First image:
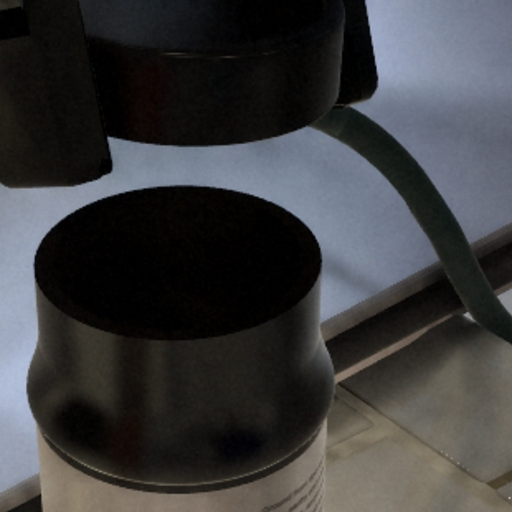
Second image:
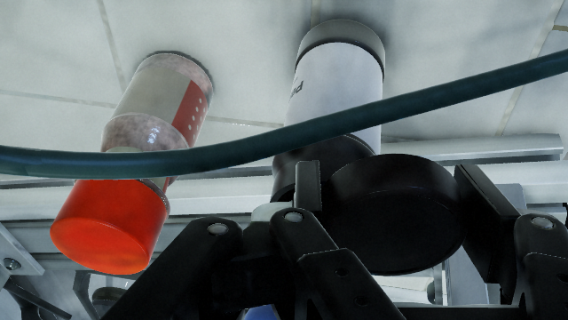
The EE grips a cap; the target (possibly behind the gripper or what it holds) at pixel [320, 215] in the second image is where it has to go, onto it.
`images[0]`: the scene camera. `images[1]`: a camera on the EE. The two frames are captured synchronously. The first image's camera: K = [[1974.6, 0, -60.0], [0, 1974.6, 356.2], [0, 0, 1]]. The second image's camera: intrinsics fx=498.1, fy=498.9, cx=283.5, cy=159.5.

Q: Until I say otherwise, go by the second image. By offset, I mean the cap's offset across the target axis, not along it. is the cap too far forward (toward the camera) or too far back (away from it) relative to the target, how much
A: too far forward, 23.1 mm
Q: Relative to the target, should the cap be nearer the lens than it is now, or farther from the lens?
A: Farther
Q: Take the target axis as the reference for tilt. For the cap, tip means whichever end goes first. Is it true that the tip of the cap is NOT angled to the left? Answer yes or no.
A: no
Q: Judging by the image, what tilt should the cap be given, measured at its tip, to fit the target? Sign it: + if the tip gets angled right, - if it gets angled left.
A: 6°
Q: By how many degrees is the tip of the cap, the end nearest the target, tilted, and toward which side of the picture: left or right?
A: 6° to the left
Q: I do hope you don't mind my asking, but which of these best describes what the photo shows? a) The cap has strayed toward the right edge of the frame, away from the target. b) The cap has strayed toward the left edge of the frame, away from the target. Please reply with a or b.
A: a
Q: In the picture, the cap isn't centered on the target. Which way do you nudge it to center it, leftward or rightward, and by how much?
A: Leftward, 22.8 mm
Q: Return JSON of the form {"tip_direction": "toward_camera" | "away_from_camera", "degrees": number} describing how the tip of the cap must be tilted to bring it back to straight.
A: {"tip_direction": "toward_camera", "degrees": 2}
